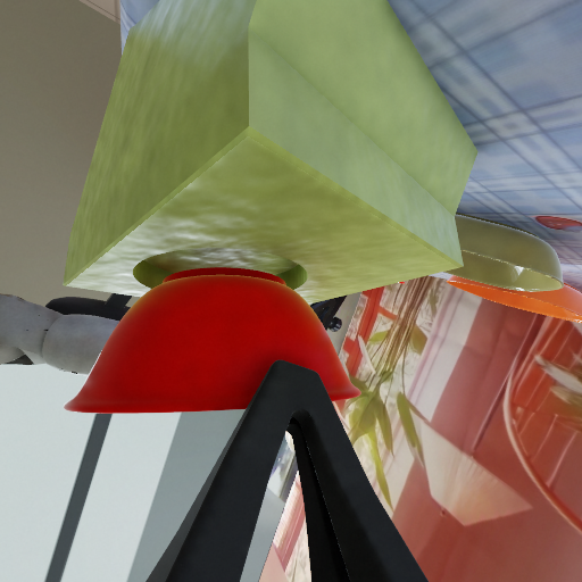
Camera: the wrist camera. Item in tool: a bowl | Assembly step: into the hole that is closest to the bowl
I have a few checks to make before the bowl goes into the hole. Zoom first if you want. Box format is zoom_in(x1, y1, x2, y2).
zoom_in(40, 170, 350, 480)
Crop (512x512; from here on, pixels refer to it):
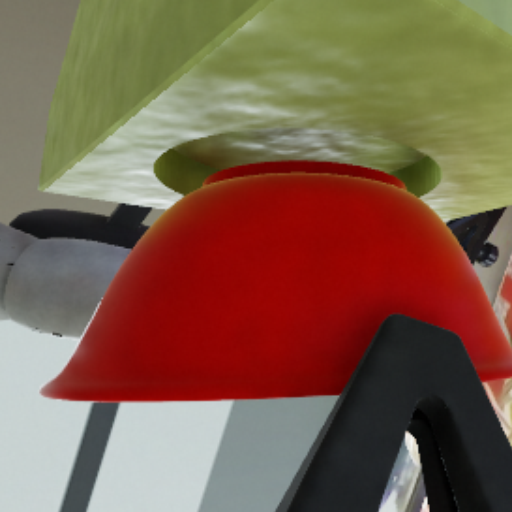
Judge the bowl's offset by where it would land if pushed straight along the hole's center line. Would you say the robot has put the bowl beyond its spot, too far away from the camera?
No
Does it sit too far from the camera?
No.
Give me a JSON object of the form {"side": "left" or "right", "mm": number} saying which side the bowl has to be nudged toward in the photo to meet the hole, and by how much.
{"side": "left", "mm": 0.8}
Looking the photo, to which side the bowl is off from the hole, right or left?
Right
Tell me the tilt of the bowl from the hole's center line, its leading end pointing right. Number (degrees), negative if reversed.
0
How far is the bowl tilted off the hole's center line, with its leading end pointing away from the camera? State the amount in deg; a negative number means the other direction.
-1
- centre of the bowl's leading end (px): (307, 192)
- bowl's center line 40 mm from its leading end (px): (305, 343)
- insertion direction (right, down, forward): [-0.04, -0.96, 0.26]
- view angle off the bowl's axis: 75°
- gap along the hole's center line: 5.0 mm
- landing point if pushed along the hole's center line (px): (308, 174)
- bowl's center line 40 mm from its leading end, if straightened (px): (306, 343)
